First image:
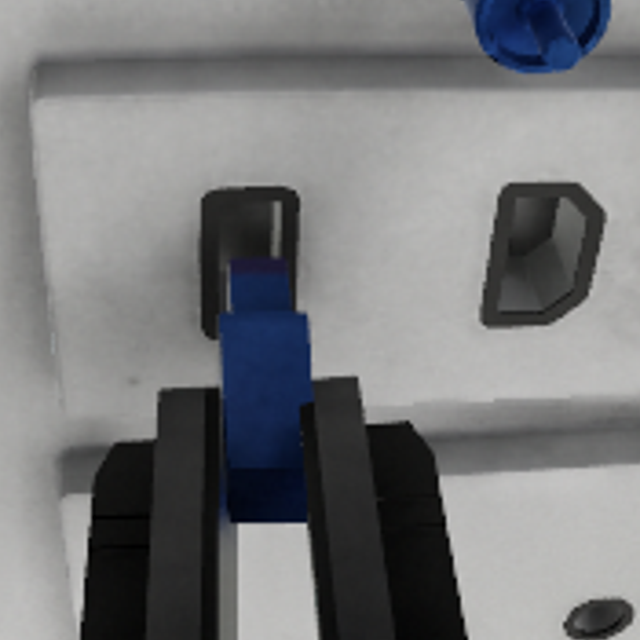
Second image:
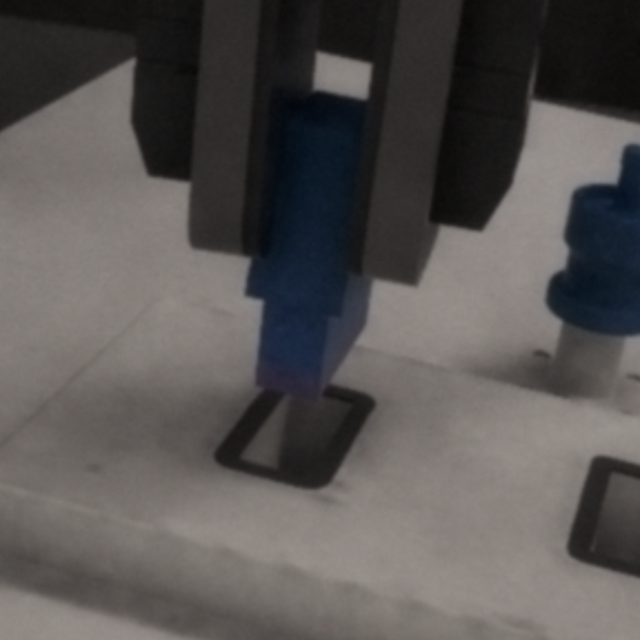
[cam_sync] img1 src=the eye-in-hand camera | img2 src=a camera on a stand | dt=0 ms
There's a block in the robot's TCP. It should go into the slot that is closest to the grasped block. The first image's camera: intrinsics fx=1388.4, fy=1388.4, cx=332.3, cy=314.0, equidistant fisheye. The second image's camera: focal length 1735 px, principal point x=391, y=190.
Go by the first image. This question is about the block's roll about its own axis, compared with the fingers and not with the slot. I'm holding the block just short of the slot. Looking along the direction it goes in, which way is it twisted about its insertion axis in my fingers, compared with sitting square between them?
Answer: Clockwise
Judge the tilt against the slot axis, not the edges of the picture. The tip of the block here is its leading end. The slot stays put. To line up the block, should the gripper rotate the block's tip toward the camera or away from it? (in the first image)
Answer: Rotate the tip 4° away from the camera.
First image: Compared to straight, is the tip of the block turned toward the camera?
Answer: Yes
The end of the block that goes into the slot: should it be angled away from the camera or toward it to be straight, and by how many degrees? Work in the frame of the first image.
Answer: Away from the camera, 4°
